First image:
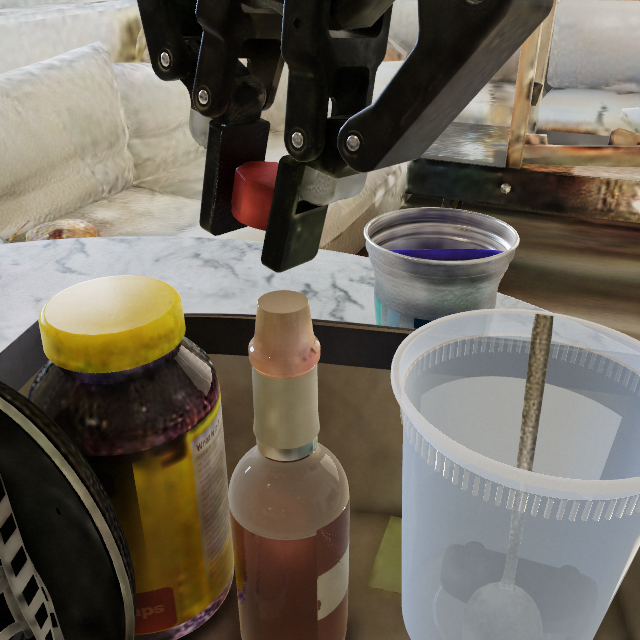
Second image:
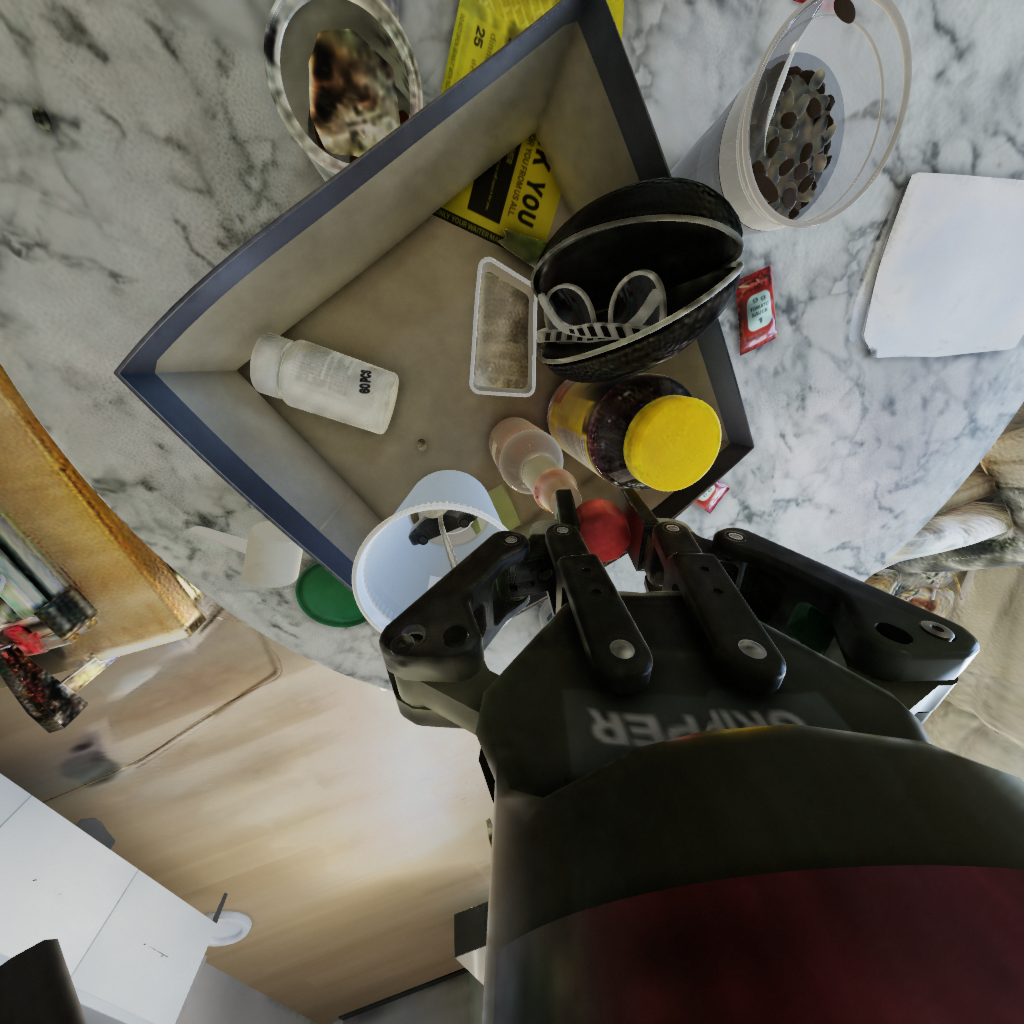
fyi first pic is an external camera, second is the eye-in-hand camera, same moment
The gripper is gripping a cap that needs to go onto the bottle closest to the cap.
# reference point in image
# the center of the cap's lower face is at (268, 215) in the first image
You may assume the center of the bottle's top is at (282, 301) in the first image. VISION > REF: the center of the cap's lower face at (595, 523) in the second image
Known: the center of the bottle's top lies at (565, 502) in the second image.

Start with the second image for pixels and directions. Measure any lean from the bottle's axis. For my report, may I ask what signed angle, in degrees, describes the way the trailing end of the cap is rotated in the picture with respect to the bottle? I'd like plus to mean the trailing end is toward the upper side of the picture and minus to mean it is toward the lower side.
-5°
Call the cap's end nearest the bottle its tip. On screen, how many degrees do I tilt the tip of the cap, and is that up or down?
5°, down
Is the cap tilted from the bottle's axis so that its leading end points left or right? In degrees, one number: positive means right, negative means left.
10
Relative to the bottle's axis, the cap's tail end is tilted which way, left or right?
left
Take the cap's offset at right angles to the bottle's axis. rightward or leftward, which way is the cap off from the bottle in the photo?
rightward
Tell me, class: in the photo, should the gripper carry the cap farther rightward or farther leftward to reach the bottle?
It should carry it farther leftward.
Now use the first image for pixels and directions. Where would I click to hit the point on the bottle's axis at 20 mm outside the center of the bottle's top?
(281, 248)
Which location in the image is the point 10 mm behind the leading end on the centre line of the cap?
(272, 187)
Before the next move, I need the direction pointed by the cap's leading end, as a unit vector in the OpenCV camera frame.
[-0.19, 0.83, 0.52]
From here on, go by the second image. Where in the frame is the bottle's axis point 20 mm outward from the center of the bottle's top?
(577, 516)
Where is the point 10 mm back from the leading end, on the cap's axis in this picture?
(600, 534)
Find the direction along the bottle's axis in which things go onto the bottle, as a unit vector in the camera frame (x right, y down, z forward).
[-0.15, -0.37, 0.92]
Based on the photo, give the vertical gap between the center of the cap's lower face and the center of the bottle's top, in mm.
30 mm
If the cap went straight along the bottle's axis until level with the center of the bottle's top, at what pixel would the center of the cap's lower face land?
(574, 500)
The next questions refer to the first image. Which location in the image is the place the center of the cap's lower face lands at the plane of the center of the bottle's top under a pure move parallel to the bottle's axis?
(271, 297)
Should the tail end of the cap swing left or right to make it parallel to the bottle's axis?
left
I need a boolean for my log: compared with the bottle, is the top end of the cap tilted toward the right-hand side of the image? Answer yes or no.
yes
